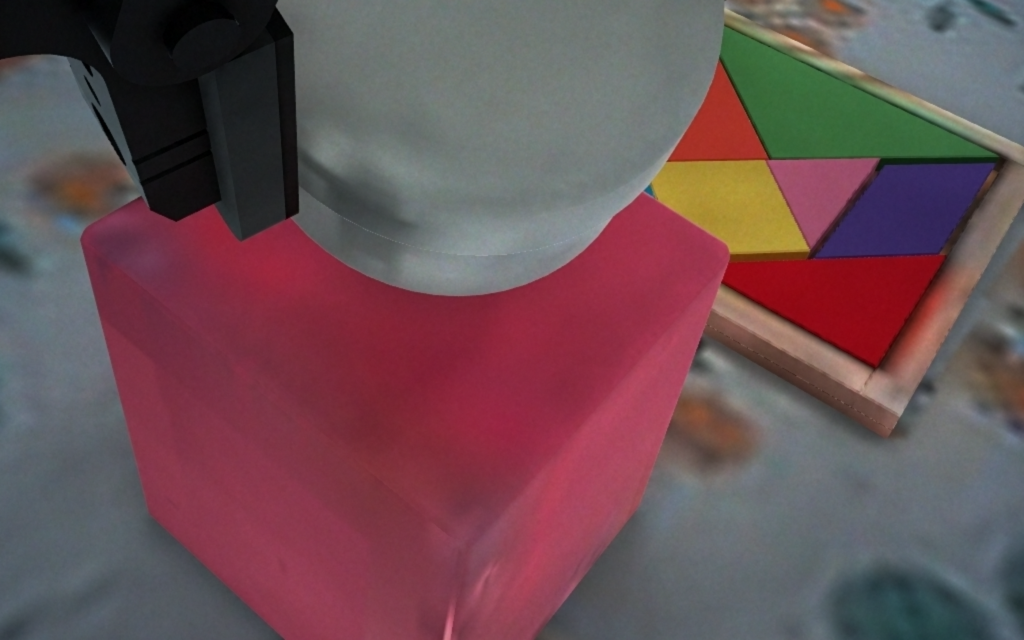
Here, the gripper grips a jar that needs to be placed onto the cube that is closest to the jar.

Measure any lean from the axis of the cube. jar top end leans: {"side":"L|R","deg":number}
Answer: {"side":"R","deg":3.0}
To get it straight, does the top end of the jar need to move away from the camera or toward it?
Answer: Away
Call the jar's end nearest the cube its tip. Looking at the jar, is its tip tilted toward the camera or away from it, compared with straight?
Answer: away
